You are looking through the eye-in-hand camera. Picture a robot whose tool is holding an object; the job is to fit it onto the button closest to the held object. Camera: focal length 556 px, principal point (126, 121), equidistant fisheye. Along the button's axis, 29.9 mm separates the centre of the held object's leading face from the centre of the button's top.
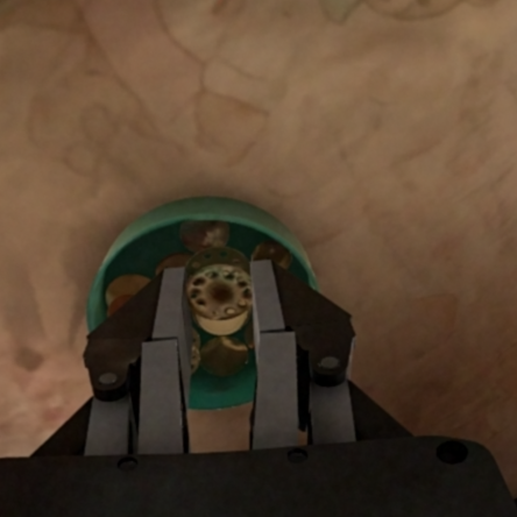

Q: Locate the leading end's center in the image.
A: (218, 273)
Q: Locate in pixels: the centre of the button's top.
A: (204, 233)
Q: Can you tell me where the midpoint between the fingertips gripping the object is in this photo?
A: (220, 305)
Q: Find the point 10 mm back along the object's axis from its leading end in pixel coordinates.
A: (218, 292)
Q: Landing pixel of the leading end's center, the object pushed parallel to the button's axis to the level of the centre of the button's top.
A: (217, 232)
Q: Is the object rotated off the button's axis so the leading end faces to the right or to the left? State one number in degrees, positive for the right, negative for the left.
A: 0
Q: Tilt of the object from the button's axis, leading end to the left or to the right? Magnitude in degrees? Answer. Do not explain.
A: 0°
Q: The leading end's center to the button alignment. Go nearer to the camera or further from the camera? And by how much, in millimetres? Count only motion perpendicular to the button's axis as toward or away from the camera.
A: Further, 0.5 mm
